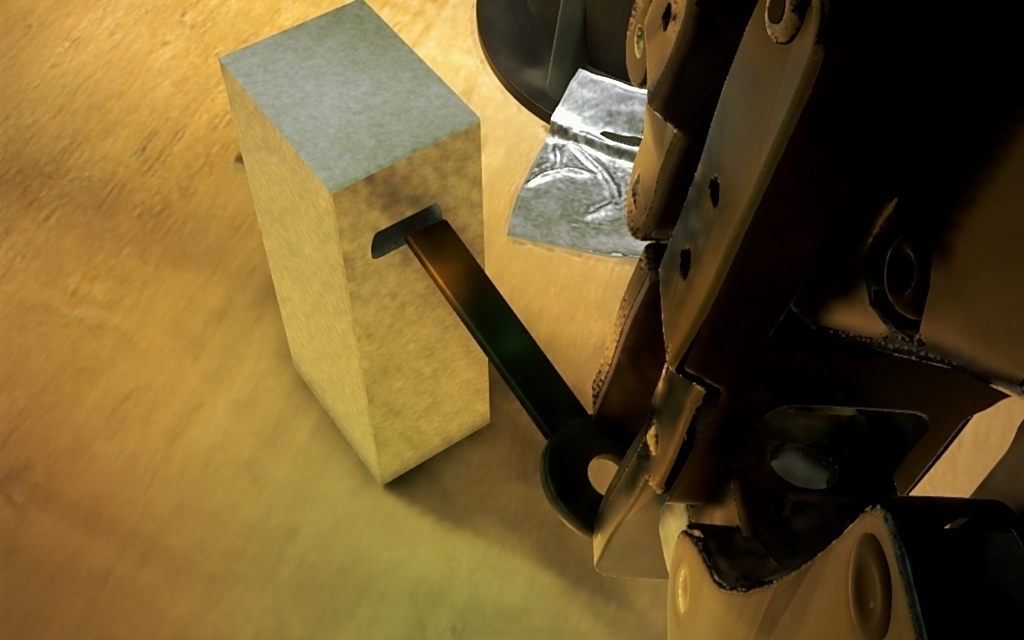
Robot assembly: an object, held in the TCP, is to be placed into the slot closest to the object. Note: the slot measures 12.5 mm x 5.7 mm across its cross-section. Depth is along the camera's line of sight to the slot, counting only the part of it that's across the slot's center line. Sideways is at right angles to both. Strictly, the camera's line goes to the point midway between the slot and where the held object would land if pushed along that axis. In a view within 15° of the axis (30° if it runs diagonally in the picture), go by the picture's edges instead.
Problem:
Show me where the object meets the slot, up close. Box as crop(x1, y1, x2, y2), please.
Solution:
crop(270, 150, 550, 430)
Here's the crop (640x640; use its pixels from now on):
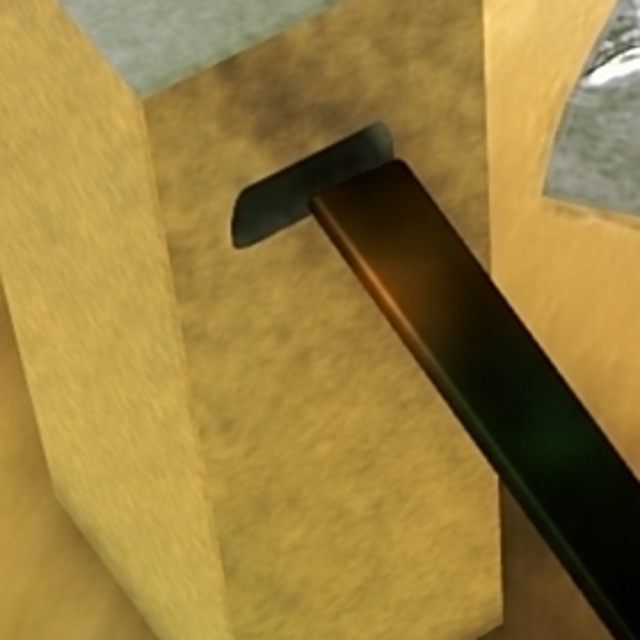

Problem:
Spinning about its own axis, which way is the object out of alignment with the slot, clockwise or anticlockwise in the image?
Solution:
It's out clockwise.

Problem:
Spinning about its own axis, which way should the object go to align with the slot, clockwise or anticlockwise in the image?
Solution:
It should go anticlockwise.

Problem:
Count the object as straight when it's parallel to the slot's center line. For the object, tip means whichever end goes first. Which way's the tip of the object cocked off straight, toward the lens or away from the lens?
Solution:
Toward

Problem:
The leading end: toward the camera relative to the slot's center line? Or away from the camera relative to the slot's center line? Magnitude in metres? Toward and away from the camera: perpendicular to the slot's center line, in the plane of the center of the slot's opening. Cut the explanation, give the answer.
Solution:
toward, 0.0008 m
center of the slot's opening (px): (312, 184)
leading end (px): (351, 175)
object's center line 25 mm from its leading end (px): (579, 482)
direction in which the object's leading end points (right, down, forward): [-0.58, -0.78, 0.22]
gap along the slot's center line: 0.0020 m
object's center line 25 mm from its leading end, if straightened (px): (576, 431)
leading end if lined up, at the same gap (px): (329, 203)
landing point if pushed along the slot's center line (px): (334, 155)
